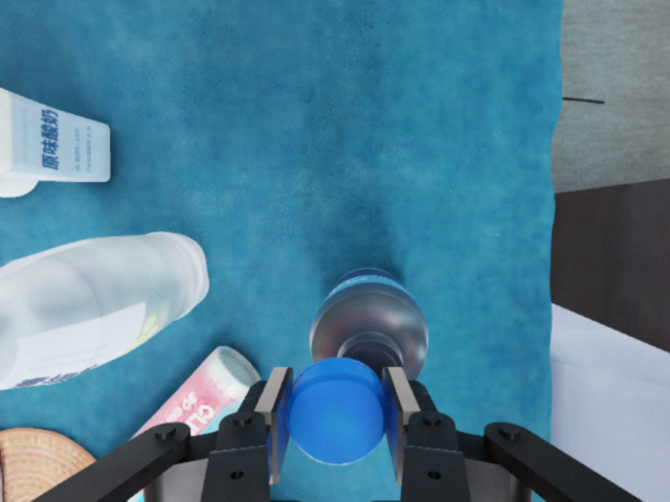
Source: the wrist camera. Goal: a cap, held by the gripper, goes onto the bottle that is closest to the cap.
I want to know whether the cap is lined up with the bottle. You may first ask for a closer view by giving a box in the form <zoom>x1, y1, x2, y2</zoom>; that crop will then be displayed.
<zoom>230, 270, 450, 490</zoom>
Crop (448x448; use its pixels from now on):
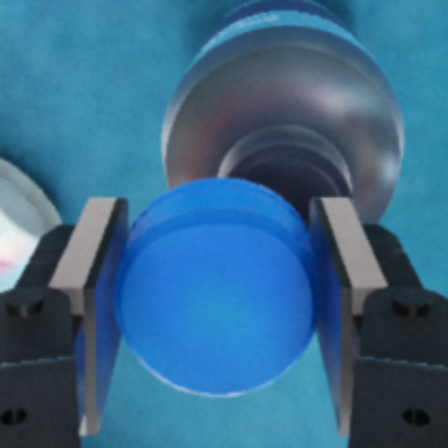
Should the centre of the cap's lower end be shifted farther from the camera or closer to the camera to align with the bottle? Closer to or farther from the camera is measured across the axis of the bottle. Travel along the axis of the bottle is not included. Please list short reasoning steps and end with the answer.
Leading end at (218, 264), bottle at (285, 214)
Gap along the axis ≈ 18.2 mm
Pushed straight on, it lands at (222, 223)
Its miss has a component of 10.4 px farther from the camera
Scale that way ≈ 4.8 px/mm
Offset = 10.4 / 4.8 = 2.2 mm
Final answer: closer
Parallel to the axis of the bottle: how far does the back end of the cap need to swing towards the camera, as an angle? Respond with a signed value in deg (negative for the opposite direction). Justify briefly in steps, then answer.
If it were straight, the cap would be seen about 25° from end-on
It's seen about 26° from end-on
Its back end leans 26 - 25 = 1° farther from the camera, so its leading end points closer to the camera
Final answer: 1
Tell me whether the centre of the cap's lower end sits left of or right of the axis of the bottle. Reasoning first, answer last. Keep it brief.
Leading end at (218, 264), bottle at (285, 214)
Gap along the axis ≈ 18.2 mm
Pushed straight on, it lands at (222, 223)
Its miss has a component of 62.9 px left
Scale that way ≈ 4.97 px/mm
Offset = 62.9 / 4.97 = 12.7 mm
Final answer: left
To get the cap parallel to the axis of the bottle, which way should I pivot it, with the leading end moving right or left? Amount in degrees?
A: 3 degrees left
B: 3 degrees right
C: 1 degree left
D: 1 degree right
B
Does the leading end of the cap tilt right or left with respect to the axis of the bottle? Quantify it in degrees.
left, 3 degrees
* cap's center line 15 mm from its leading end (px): (219, 306)
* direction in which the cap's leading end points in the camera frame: [0.00, -0.09, 1.00]
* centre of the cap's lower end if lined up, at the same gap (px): (289, 254)
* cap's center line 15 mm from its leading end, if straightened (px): (213, 306)
